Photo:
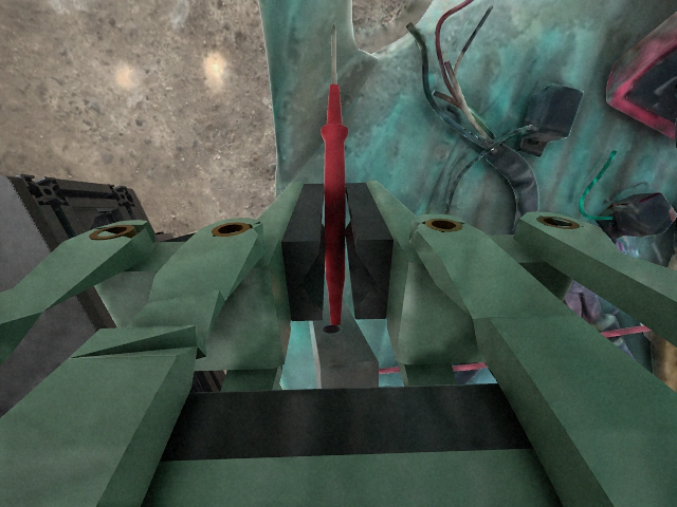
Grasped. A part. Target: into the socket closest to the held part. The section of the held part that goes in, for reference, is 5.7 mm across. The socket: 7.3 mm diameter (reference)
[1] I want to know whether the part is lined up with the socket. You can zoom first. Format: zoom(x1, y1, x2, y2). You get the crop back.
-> zoom(270, 230, 390, 350)
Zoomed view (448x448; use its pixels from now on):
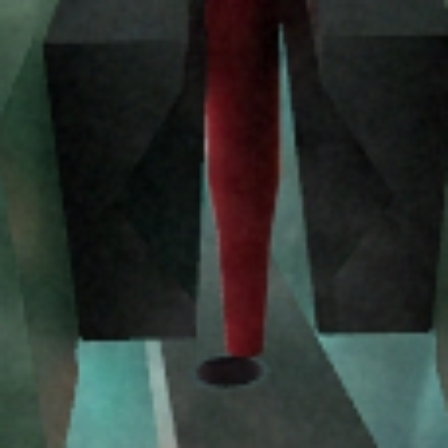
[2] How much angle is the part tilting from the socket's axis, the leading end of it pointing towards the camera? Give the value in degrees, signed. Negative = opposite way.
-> +7
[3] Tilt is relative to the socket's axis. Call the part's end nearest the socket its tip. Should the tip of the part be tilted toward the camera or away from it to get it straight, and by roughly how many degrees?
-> Away from the camera, 7°
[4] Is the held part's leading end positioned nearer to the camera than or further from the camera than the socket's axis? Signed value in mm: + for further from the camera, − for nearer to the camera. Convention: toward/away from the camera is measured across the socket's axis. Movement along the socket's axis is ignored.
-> -5.4
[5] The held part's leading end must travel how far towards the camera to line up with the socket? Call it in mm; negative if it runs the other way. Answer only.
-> -5.4
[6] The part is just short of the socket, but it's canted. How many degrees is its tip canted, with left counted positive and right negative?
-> +2°
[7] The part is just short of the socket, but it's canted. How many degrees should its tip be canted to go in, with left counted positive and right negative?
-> -2°
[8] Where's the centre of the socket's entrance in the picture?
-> (229, 371)
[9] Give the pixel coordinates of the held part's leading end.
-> (244, 351)
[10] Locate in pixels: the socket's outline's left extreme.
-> (195, 372)
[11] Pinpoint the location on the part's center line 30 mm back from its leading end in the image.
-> (242, 56)
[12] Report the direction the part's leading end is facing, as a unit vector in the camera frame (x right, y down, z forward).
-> [0.01, 1.00, 0.04]
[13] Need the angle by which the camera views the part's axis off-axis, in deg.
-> 72 degrees
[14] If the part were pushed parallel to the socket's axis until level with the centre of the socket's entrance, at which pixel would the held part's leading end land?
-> (246, 394)
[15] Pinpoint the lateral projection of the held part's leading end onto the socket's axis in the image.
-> (227, 329)
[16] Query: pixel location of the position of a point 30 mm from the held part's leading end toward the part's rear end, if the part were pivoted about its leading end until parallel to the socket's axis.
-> (235, 59)
